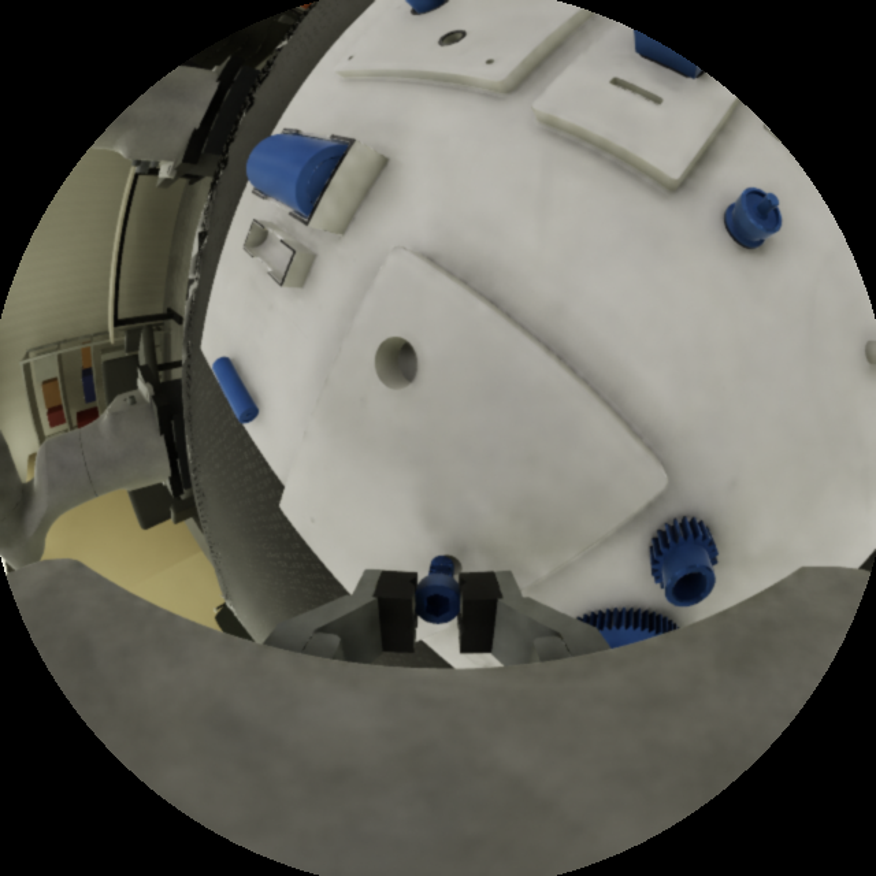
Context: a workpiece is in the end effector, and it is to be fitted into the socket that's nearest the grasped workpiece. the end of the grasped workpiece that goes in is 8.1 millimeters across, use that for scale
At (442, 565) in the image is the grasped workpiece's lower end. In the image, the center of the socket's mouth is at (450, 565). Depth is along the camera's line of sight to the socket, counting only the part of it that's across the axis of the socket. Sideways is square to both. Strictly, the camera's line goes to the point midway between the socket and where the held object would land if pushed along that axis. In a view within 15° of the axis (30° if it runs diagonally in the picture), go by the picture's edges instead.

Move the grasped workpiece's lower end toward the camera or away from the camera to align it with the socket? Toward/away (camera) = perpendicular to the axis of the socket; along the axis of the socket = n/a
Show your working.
Leading end at (442, 565), socket at (450, 565)
Gap along the axis ≈ 5.4 mm
Pushed straight in, it lands at (449, 557)
Its miss has a component of 5.8 px toward the camera
Scale that way ≈ 1.88 px/mm
Offset = 5.8 / 1.88 = 3.1 mm
Answer: away

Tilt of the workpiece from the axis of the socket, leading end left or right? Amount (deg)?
left, 13°

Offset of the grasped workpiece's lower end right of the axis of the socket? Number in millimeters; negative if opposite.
-2.2

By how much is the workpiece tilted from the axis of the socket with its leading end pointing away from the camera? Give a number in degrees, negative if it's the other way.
28

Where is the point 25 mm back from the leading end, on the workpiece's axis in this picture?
(437, 600)

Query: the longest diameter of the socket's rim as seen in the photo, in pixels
24 px

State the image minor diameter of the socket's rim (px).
17 px

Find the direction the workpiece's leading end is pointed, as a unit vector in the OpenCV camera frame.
[0.06, 0.01, 1.00]

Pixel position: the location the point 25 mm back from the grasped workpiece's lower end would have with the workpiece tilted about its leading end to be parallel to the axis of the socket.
(401, 611)
